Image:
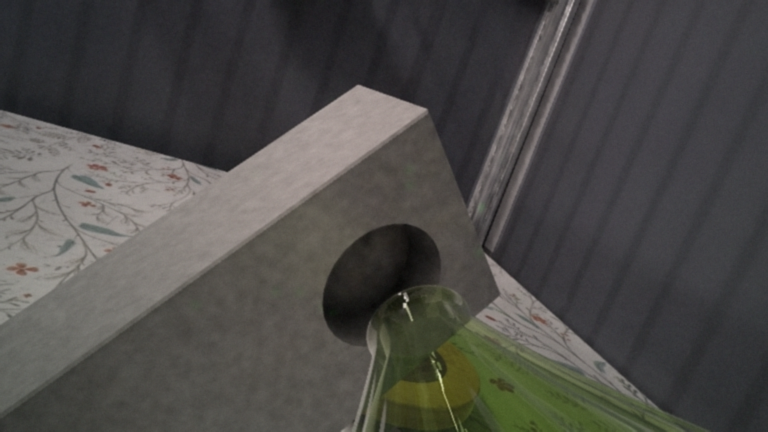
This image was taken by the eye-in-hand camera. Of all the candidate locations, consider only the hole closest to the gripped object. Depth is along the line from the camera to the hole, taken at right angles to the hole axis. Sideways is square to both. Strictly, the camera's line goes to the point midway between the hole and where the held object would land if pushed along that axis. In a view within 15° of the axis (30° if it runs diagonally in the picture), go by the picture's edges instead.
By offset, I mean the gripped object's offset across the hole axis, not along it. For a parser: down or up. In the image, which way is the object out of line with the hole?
down
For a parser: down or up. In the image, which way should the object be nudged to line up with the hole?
up
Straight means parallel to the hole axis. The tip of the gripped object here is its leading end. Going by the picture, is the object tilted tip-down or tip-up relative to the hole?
tip-up
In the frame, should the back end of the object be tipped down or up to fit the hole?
up
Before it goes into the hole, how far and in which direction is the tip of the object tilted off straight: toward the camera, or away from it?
6° away from the camera
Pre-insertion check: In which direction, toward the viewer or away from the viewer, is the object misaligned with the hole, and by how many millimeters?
Away from the viewer, 7 mm
